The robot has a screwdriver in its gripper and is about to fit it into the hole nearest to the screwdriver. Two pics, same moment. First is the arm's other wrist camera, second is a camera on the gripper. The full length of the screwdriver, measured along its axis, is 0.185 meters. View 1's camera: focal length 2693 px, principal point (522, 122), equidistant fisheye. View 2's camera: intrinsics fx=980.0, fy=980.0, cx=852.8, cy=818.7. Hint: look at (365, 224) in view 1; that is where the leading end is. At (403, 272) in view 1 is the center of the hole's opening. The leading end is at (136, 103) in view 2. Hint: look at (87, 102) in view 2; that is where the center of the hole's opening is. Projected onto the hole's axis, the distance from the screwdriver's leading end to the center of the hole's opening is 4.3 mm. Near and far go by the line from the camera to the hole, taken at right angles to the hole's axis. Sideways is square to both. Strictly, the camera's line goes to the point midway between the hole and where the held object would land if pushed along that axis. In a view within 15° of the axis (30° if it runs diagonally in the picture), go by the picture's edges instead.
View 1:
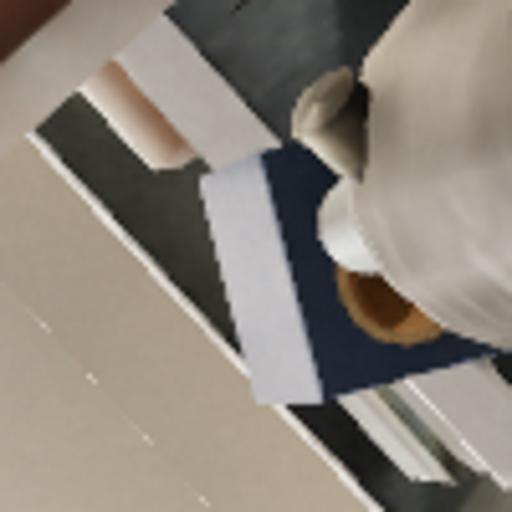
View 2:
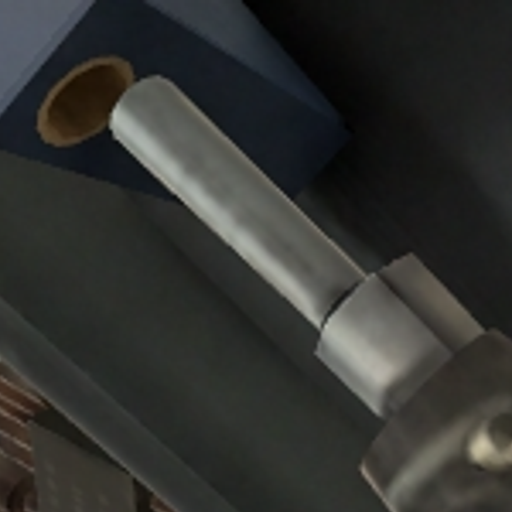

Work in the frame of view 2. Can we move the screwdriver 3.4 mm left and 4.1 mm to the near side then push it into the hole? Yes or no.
No. That move goes the wrong way. Shift the screwdriver 3.4 mm left and 4.1 mm to the far side. Then slide it straight in.
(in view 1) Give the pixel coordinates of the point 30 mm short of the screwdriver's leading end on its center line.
(480, 181)
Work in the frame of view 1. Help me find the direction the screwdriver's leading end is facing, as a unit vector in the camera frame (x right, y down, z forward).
[-0.31, 0.13, 0.94]
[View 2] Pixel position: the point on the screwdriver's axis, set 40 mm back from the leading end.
(465, 438)
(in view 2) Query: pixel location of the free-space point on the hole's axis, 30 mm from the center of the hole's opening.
(339, 361)
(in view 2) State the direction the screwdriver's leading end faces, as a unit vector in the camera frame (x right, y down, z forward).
[-0.64, -0.66, -0.40]
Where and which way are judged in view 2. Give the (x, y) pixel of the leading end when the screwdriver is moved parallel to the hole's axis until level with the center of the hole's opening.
(95, 60)
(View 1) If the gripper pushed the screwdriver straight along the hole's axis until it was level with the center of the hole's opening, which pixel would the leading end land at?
(351, 228)
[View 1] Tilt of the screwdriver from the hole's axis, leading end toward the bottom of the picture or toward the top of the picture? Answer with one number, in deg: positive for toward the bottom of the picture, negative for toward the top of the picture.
1
